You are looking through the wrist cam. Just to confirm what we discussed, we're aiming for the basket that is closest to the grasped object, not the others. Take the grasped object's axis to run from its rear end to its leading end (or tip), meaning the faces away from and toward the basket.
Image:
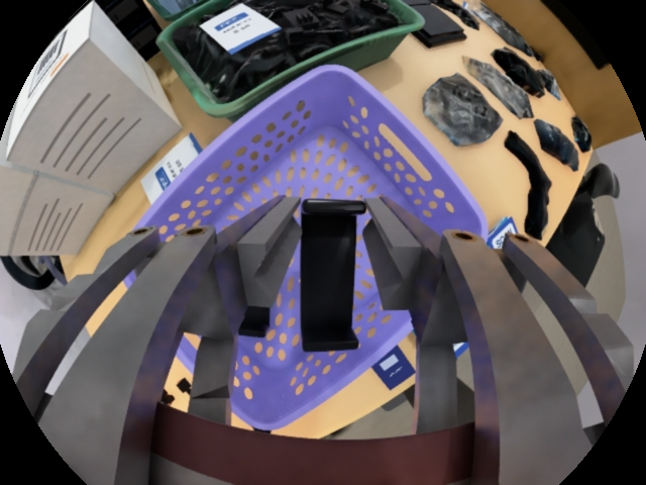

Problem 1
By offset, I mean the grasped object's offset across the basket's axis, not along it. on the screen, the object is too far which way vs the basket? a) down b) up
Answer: a

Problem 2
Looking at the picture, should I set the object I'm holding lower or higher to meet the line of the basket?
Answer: higher

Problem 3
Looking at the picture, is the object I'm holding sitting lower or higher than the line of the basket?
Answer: lower

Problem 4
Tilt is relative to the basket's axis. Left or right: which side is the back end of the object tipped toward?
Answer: Right

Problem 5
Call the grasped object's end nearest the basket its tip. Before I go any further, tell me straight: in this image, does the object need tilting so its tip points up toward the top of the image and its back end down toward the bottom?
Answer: No

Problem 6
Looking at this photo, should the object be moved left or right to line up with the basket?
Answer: It should be moved left.
